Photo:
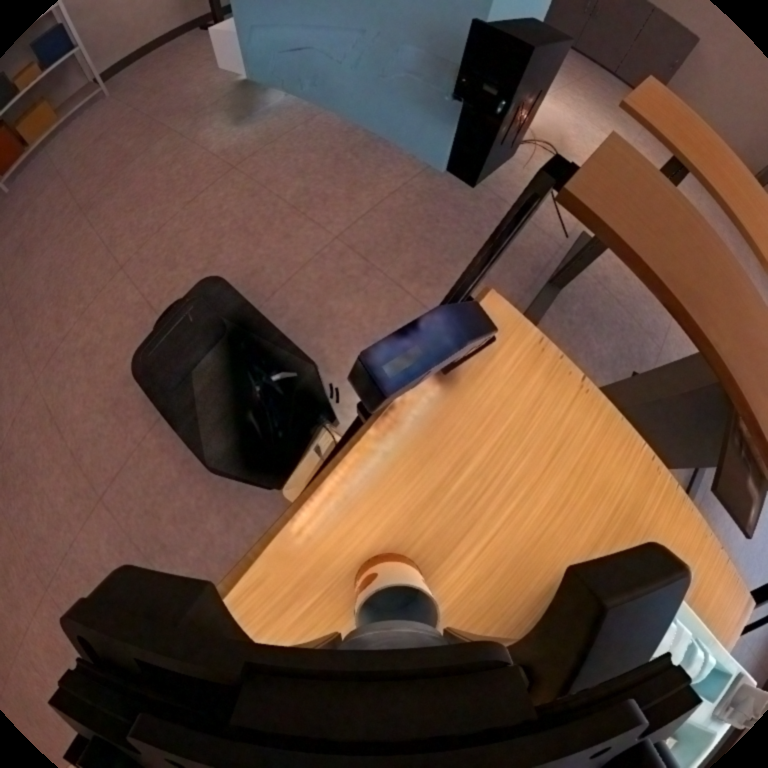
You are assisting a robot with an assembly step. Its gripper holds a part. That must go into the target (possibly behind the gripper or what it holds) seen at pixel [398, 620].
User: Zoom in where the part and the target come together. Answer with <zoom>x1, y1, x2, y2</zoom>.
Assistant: <zoom>280, 510, 530, 760</zoom>
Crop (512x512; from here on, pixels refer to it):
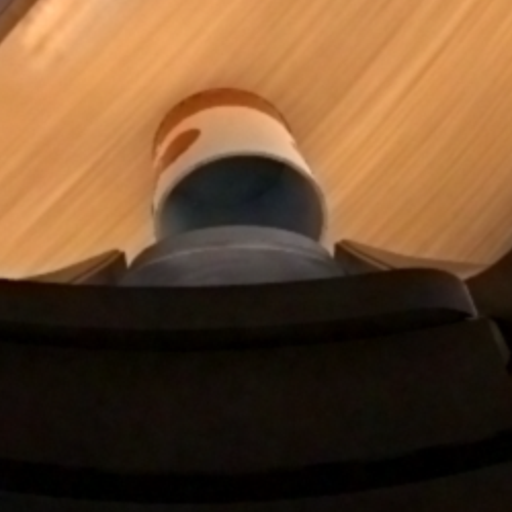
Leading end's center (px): (231, 280)
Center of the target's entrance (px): (241, 226)
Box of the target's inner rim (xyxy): [158, 155, 322, 291]
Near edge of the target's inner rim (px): (226, 156)
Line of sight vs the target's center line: 28°
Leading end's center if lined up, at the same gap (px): (263, 310)
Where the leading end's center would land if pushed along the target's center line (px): (215, 199)
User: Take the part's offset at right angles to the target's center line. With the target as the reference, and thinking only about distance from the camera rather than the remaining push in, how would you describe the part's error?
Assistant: Closer to the camera than the target
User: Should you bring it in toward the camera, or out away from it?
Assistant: Out away from it
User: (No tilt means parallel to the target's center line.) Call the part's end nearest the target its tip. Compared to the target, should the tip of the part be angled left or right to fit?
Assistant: Left.
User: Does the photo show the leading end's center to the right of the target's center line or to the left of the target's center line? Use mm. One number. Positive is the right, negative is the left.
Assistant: -5
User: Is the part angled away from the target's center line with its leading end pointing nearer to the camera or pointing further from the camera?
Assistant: Nearer
